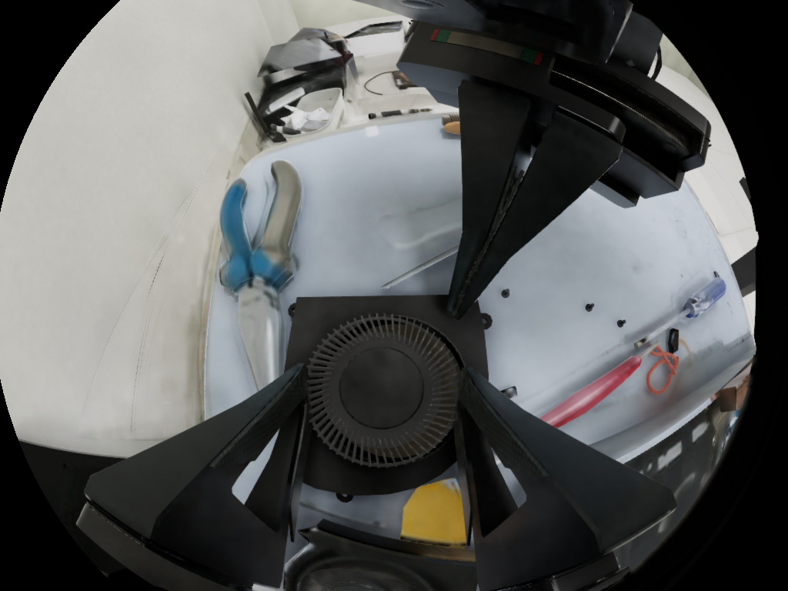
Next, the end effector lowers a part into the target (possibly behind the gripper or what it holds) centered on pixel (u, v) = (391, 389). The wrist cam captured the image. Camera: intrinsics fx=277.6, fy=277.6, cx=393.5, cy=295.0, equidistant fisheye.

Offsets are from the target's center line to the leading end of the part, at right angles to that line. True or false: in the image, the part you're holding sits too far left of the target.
True
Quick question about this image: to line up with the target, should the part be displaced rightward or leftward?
It should be displaced rightward.
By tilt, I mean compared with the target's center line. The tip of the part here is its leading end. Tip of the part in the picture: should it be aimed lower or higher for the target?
higher
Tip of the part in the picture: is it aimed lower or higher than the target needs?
lower
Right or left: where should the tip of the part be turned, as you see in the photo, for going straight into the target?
right
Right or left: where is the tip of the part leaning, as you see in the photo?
left
